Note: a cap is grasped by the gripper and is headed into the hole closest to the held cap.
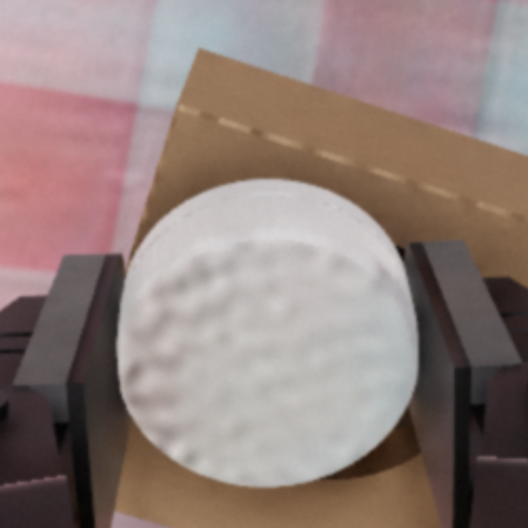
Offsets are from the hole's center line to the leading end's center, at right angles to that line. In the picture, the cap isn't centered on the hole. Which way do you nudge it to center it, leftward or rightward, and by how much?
Rightward, 8.4 mm

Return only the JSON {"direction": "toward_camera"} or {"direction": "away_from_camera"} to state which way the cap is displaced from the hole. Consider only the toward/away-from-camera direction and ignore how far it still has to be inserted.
{"direction": "toward_camera"}

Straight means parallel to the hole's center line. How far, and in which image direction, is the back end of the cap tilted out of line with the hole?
6° to the right

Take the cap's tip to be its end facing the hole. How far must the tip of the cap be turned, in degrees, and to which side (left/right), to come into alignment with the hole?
6 degrees, right

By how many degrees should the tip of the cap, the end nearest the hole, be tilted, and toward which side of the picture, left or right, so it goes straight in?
6° to the right
